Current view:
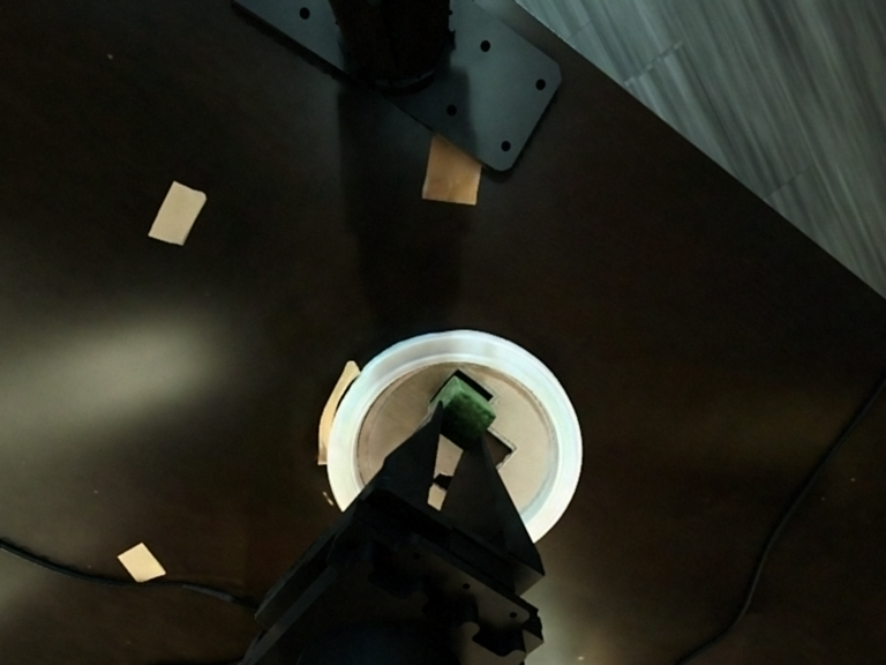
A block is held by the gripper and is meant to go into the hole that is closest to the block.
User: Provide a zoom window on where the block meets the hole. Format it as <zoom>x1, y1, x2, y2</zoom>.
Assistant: <zoom>390, 340, 540, 490</zoom>
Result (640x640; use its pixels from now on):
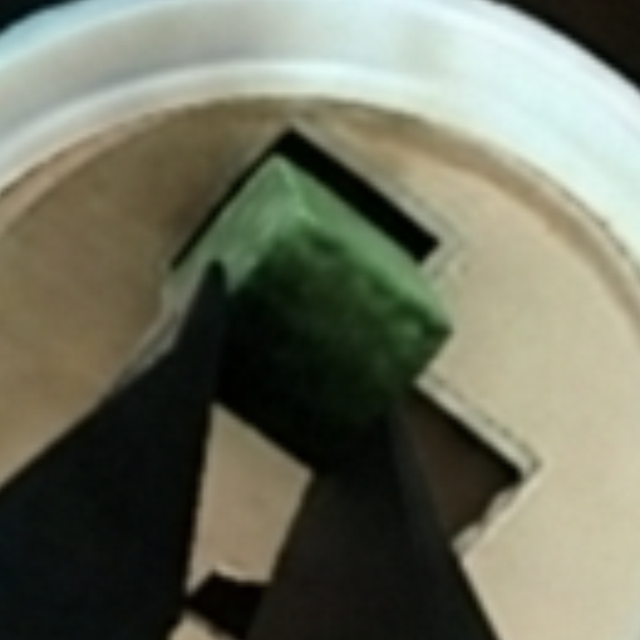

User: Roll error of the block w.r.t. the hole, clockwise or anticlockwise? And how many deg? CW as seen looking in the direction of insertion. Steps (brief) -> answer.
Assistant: Across its leading end, its midline runs from [229, 340] to [345, 202]
Matched to the hole, that would run from [232, 342] to [342, 200]
So it's rolled about 2° clockwise
Answer: clockwise, 2°

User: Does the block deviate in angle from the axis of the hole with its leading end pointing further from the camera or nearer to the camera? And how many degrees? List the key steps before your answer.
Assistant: Leading end at [287, 271]
20 mm back along its center line: [305, 323]
If it were straight, that would be at [295, 328]
The difference has a component of 3.2 px nearer to the camera
At about 6.36 px/mm, that's 3.2 / 6.36 = 0.5 mm
Its back end leans asin(0.5 / 20) = 1° that way, so its leading end points further from the camera
Answer: further, 1°

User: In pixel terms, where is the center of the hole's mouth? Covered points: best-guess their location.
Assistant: [315, 254]

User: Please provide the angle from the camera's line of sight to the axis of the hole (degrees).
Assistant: 23°

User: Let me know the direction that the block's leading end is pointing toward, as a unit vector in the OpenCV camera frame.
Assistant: [-0.09, -0.15, 0.99]

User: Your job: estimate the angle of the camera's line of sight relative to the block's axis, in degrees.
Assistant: 23°

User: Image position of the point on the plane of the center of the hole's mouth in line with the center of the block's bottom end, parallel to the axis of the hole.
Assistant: [285, 261]
